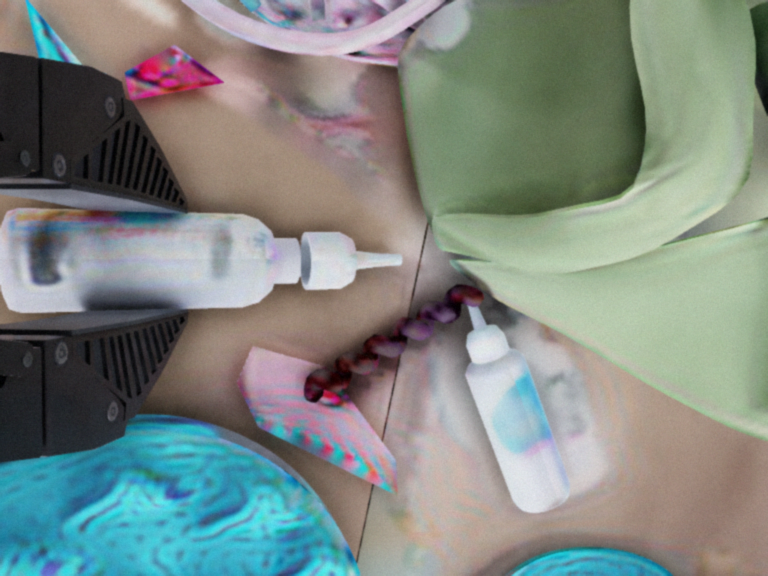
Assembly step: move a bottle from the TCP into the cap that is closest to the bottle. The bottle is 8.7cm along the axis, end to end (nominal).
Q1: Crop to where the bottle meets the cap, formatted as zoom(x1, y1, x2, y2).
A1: zoom(120, 170, 350, 400)
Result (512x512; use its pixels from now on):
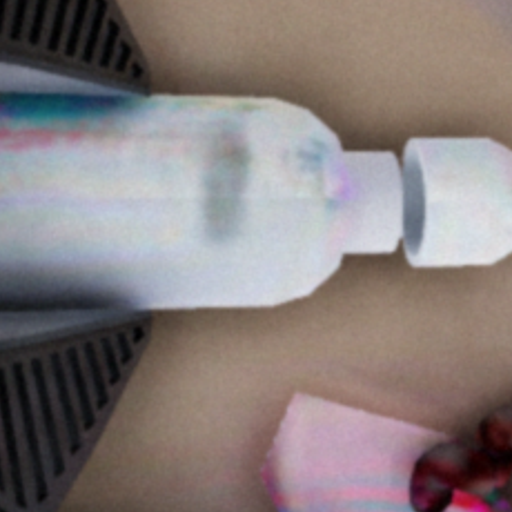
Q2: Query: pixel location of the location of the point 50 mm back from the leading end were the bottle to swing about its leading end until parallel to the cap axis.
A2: (43, 206)
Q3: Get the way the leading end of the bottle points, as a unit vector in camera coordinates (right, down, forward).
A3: [0.93, -0.02, 0.37]
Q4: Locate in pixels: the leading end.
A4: (390, 202)
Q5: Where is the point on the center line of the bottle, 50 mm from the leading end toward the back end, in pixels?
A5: (43, 202)
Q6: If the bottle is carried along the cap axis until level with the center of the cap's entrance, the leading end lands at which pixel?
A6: (410, 201)
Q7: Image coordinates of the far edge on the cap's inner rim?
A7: (400, 202)
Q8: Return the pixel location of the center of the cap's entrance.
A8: (412, 202)
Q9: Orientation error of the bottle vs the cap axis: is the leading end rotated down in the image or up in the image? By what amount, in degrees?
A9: down, 1°
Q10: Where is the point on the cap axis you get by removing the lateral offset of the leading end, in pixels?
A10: (392, 202)
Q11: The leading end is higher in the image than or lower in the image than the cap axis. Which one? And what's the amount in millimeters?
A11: 0 mm
